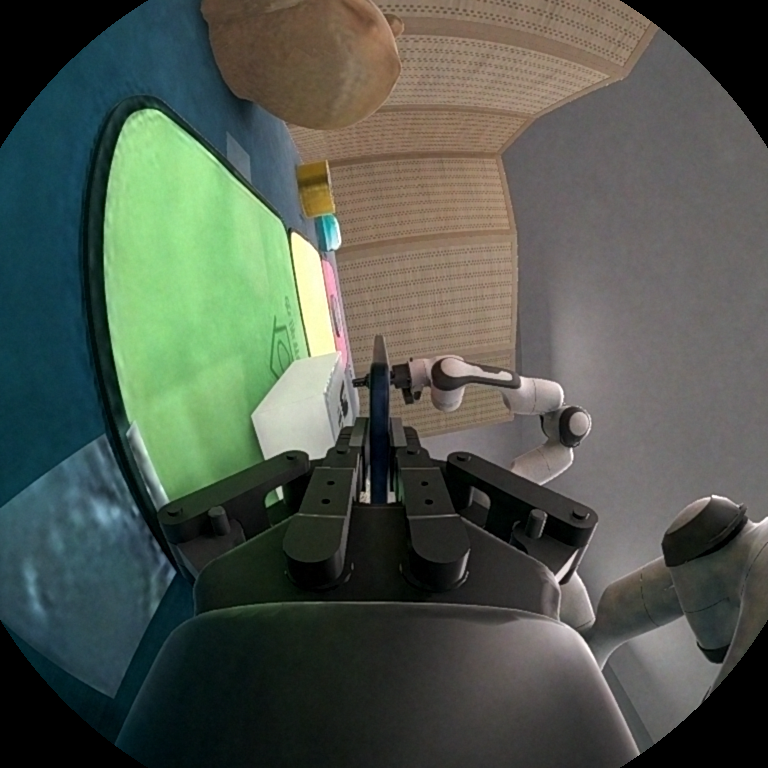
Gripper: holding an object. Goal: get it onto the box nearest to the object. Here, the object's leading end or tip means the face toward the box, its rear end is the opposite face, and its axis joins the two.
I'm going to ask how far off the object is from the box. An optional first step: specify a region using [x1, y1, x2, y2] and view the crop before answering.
[200, 290, 510, 600]
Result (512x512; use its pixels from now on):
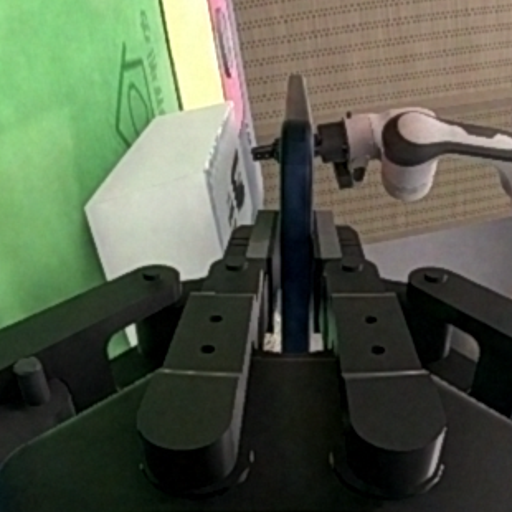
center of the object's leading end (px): x=285, y=185
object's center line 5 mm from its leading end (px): x=296, y=185
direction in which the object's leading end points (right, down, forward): [-1.00, -0.01, -0.02]
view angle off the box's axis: 83°
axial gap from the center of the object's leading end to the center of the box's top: 22.5 mm
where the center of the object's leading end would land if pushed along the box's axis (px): x=234, y=193
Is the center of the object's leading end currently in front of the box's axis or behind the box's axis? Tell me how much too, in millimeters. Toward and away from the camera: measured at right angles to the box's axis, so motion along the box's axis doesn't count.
Hard to tell from this view: probably between 20.0 mm in front and 7.0 mm behind. I'd look again from closer, or from another side.
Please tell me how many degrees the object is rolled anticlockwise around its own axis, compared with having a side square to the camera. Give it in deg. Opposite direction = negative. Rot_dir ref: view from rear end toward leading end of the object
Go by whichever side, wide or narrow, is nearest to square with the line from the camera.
+18
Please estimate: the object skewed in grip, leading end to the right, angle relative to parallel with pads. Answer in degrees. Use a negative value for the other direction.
-90
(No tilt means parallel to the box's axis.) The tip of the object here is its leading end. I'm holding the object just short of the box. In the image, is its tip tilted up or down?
Up
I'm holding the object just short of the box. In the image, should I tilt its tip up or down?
Down
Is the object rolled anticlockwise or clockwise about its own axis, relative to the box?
clockwise
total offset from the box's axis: 5.4 mm
